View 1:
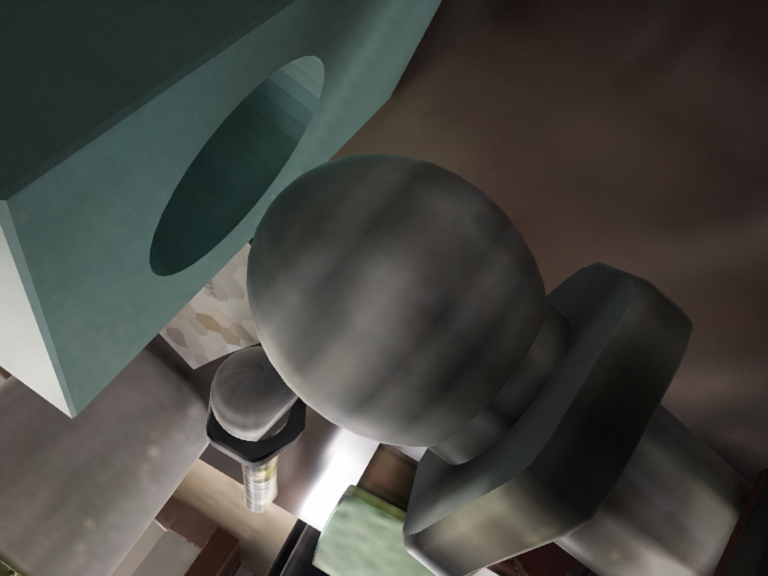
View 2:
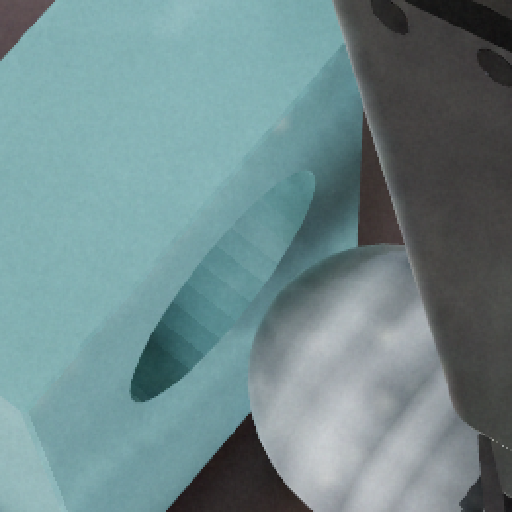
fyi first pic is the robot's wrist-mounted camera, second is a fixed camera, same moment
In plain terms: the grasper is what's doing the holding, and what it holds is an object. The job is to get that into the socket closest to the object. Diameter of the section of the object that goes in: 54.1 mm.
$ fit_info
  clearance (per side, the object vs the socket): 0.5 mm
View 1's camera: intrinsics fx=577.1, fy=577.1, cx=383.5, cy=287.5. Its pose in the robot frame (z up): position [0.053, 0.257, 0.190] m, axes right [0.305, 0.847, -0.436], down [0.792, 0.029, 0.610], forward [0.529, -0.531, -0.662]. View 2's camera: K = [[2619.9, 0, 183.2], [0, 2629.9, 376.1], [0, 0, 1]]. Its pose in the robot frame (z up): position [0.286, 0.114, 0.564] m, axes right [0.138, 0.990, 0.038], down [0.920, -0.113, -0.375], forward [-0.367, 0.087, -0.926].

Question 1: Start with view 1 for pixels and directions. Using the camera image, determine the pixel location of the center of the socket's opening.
[243, 171]

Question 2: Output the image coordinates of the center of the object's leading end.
[277, 201]

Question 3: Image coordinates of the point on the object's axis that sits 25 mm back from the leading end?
[374, 280]

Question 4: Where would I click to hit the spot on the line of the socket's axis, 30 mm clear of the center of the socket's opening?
[357, 259]

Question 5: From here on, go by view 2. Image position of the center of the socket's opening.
[223, 287]

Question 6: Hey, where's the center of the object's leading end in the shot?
[279, 299]

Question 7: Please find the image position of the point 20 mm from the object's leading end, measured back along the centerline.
[361, 363]

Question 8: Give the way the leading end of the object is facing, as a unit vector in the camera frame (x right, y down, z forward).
[-0.76, -0.61, 0.25]

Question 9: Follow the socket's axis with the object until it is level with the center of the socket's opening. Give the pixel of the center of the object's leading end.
[237, 265]

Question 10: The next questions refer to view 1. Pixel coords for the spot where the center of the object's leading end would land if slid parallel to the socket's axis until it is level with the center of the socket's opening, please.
[235, 169]

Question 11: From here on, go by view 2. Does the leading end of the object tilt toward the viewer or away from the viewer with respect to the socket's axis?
Away

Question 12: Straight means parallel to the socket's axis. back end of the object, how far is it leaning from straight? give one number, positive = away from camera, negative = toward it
-2°

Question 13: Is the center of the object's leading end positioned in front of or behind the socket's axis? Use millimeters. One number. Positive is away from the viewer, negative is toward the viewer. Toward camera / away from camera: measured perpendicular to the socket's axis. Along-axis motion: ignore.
-3
